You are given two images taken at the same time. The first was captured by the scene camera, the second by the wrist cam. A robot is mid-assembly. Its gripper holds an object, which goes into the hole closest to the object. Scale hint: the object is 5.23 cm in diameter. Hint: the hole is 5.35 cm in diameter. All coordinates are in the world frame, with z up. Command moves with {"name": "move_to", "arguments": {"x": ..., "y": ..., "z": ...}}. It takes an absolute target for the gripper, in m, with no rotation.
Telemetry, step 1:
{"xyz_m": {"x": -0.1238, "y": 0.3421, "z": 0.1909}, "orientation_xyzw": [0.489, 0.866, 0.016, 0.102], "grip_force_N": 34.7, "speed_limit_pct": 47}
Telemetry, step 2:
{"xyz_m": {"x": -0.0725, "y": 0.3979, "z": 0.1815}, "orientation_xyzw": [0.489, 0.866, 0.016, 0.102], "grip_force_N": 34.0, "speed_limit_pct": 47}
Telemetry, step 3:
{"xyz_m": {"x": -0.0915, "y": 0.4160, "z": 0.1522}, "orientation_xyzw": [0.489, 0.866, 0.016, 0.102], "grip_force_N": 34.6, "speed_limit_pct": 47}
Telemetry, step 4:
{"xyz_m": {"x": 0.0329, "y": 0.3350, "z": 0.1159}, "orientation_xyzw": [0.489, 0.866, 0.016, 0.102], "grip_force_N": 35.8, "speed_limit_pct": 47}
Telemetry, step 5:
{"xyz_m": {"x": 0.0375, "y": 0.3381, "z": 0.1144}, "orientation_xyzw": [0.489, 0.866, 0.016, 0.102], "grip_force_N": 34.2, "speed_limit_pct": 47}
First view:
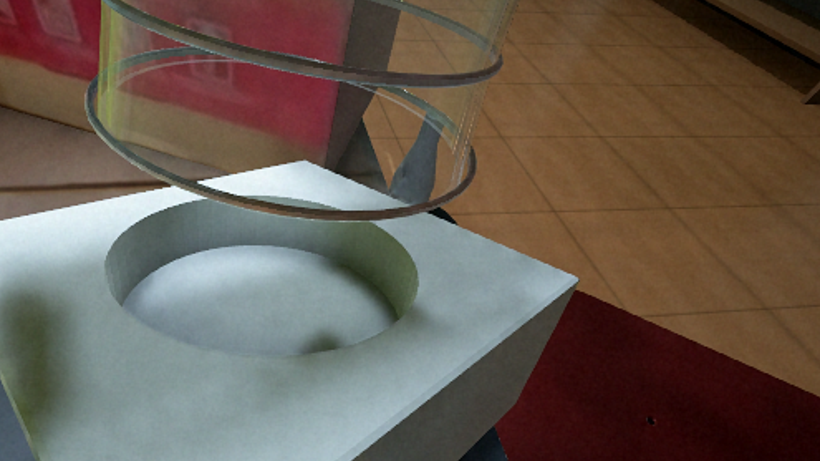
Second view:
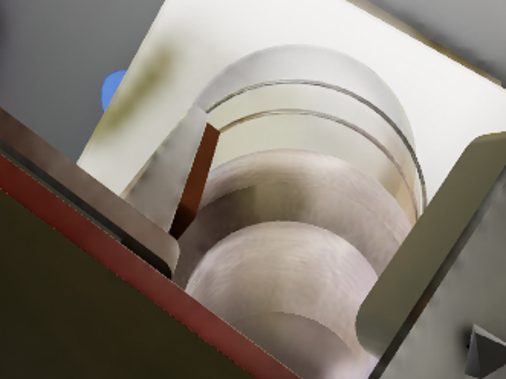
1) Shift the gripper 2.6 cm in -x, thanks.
{"name": "move_to", "arguments": {"x": 0.0115, "y": 0.3381, "z": 0.1144}}
